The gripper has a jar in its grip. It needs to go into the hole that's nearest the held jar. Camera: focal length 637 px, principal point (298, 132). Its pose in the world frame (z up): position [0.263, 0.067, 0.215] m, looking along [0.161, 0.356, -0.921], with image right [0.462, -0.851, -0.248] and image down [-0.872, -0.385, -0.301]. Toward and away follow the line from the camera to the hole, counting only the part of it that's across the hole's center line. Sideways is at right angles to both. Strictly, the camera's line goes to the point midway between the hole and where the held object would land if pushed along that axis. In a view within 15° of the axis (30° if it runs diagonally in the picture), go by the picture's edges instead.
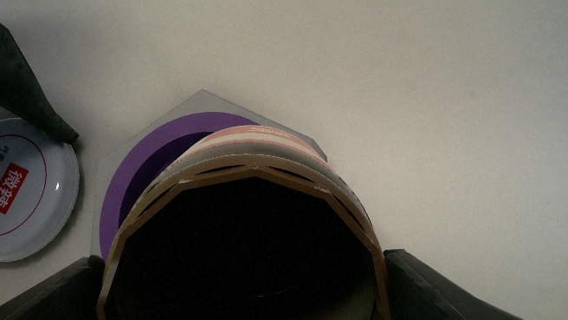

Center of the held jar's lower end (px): (251, 215)
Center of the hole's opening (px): (198, 216)
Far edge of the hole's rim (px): (130, 181)
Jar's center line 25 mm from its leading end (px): (250, 231)
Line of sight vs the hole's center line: 25.5°
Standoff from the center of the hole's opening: 14.7 mm
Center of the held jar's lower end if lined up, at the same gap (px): (182, 208)
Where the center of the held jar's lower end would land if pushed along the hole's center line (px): (264, 222)
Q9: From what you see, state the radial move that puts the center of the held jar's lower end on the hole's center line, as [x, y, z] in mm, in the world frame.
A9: [-9.1, 24.3, 0.0]
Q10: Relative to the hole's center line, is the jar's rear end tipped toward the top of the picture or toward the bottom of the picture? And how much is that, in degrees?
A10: 11.3° down
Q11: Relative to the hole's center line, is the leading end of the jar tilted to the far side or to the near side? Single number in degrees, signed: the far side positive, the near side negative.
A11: 26.1
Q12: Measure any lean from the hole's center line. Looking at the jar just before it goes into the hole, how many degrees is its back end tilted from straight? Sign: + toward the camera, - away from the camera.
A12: +26.1°
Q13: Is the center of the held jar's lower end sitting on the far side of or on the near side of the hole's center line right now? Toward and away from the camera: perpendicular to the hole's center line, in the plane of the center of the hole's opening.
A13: Near side
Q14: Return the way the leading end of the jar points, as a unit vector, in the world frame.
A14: [0.19, 0.43, -0.88]
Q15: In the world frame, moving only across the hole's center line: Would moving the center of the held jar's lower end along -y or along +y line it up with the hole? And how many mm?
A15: 24.3 mm +y
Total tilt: 28.3°
